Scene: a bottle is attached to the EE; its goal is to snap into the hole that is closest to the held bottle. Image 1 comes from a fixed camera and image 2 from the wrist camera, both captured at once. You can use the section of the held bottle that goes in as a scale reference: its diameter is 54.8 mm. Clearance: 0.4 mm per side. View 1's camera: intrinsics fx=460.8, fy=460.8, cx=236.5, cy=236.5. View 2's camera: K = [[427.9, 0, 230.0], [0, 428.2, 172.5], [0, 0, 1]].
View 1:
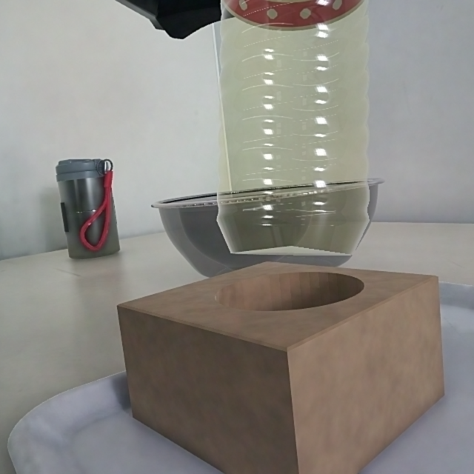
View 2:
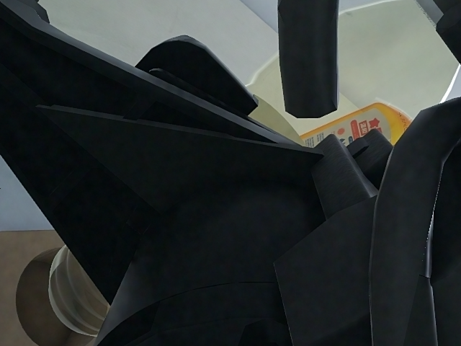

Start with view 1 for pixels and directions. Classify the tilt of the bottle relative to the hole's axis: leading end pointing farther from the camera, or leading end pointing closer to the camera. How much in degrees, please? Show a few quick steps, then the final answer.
If it were straight, the bottle would be seen about 80° from end-on
It's seen about 91° from end-on
Its rear end leans 91 - 80 = 11° farther from the camera, so its leading end points closer to the camera
=> Closer, 11°
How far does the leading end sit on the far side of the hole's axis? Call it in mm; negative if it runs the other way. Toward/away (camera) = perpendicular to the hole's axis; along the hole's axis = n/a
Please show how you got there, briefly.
View 1: leading end at [291, 254], hole at [288, 288]
View 2: leading end at [88, 293], hole at [66, 297]
Let g be the gap along the axis, d the offset away from view 1's camera, and s the offset to the right in view 1
s ≈ 2.3 mm
In view 1 it looks 12.4 mm out along the axis: 0.97 g + 0.24 d = 12.4
In view 2 it looks 1.8 mm across the axis (down is positive): -0.82 d - 0.57 s = 1.8
Solving: g = 13.7 mm, d = -3.8 mm
=> -3.8
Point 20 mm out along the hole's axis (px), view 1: [283, 236]
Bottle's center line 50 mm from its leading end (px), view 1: [292, 119]
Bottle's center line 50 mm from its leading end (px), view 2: [143, 251]
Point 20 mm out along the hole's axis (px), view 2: [88, 290]
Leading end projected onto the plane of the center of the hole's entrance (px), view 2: [73, 298]
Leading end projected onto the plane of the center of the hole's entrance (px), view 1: [294, 290]
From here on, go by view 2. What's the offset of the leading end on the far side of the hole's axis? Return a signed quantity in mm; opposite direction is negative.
4.0
